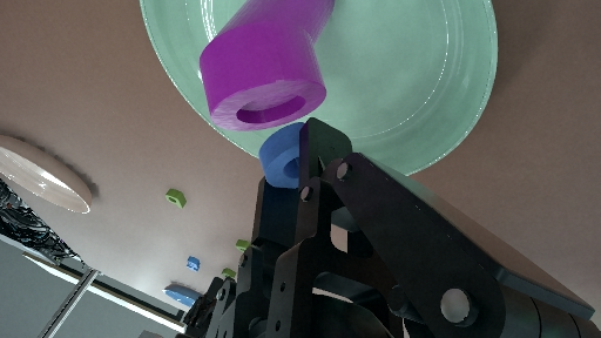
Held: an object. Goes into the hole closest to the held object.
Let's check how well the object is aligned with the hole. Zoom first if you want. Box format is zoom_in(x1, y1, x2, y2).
zoom_in(180, 70, 340, 230)
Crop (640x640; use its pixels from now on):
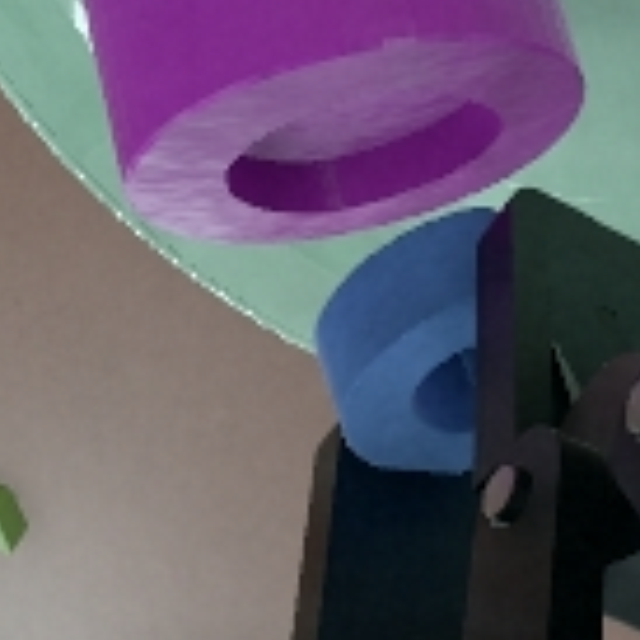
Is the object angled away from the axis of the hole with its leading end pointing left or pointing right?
Left
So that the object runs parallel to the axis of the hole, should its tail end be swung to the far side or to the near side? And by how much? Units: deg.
Far side, 23°
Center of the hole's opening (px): (361, 156)
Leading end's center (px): (443, 309)
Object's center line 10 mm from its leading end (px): (471, 376)
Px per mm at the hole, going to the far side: 3.2
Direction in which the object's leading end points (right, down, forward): [-0.32, -0.78, 0.54]
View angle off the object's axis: 54°
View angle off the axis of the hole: 69°
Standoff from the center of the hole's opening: 19.5 mm
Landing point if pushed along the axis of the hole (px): (403, 151)
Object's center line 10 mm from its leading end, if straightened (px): (464, 392)
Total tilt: 23°
